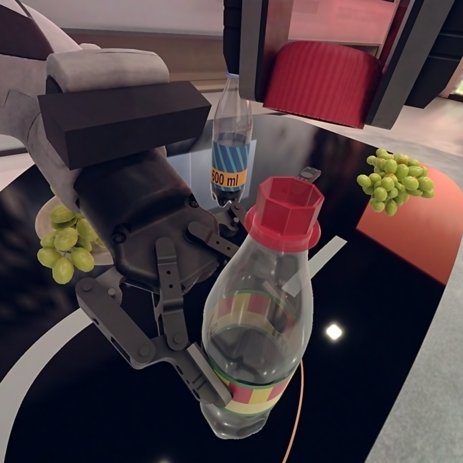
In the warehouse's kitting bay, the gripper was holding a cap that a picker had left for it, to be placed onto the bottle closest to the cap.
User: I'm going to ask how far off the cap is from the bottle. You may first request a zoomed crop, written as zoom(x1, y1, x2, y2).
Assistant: zoom(190, 40, 440, 290)
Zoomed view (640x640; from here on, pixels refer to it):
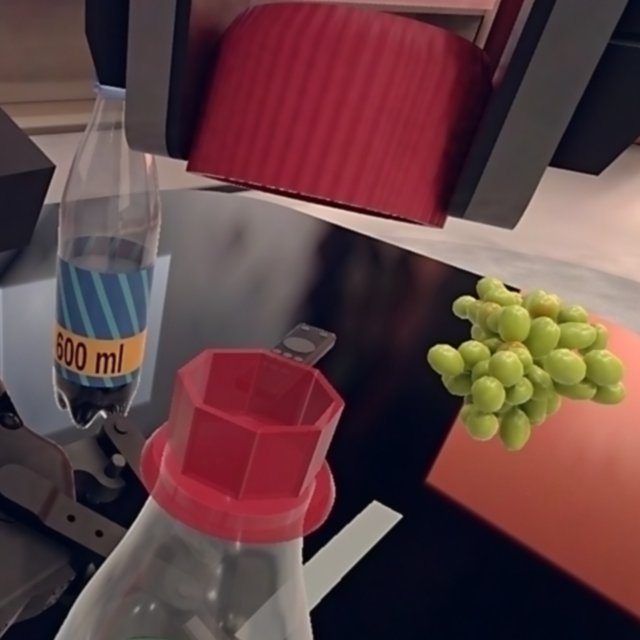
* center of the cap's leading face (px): [310, 199]
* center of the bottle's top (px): [259, 386]
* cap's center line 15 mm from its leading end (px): [354, 54]
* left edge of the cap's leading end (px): [186, 172]
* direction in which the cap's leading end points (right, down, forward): [-0.20, 0.89, 0.41]
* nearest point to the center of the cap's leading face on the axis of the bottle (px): [311, 189]
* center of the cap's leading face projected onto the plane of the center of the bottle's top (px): [256, 401]
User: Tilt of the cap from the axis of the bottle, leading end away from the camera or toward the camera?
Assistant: toward
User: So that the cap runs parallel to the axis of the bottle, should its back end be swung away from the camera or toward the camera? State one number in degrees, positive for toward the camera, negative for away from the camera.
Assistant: 16
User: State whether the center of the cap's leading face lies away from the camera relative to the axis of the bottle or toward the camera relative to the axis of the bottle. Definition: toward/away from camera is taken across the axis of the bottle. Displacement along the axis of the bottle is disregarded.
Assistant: toward
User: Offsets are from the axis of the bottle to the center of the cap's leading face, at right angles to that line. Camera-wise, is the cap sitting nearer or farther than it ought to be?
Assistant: nearer
